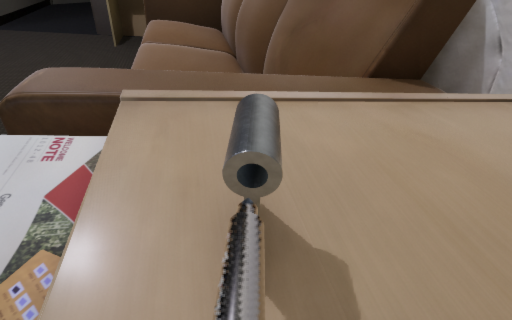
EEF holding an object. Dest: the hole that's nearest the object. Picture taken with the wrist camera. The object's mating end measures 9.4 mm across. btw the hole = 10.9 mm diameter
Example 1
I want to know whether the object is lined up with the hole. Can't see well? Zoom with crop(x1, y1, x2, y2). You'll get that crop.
crop(130, 110, 340, 320)
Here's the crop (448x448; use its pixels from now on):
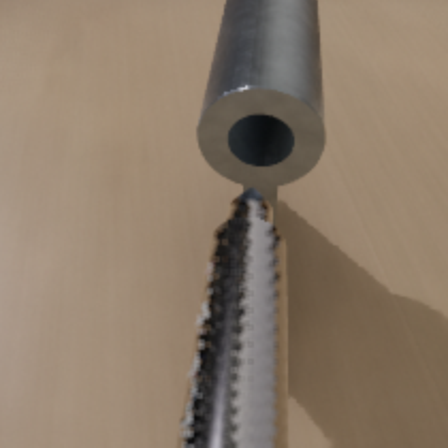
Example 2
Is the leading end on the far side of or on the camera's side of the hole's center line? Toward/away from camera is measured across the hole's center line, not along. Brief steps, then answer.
Leading end at (251, 190), hole at (260, 141)
Gap along the axis ≈ 14.7 mm
Pushed straight in, it lands at (257, 126)
Its miss has a component of 14.3 px towards the camera
Scale that way ≈ 4.85 px/mm
Offset = 14.3 / 4.85 = 2.9 mm
Answer: camera's side
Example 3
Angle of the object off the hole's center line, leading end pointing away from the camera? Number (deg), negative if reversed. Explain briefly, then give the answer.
If it were straight, the object would be seen about 44° from end-on
It's seen about 35° from end-on
Its rear end leans 44 - 35 = 9° towards the camera, so its leading end points away from the camera
Answer: +9
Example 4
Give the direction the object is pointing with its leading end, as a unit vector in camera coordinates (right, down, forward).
[0.02, -0.45, 0.89]
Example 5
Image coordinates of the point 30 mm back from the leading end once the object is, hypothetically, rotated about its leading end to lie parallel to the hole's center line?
(232, 404)
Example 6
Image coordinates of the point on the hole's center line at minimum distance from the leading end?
(255, 206)
